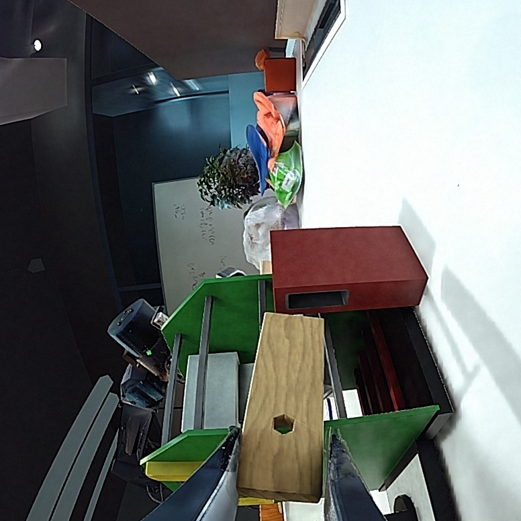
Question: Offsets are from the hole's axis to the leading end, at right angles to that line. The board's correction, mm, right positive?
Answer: 12.2 mm

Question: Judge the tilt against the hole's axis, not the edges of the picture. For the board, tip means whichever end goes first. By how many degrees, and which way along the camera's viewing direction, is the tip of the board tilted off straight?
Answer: 9° away from the camera

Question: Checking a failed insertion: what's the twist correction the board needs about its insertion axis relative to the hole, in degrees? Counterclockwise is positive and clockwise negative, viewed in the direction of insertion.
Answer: 6°

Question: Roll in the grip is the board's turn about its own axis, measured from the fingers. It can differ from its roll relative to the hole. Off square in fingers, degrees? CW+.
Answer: +5°

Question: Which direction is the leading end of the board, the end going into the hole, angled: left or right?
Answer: right

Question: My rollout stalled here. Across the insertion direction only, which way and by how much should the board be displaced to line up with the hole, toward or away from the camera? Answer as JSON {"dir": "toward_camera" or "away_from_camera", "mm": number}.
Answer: {"dir": "away_from_camera", "mm": 2.9}
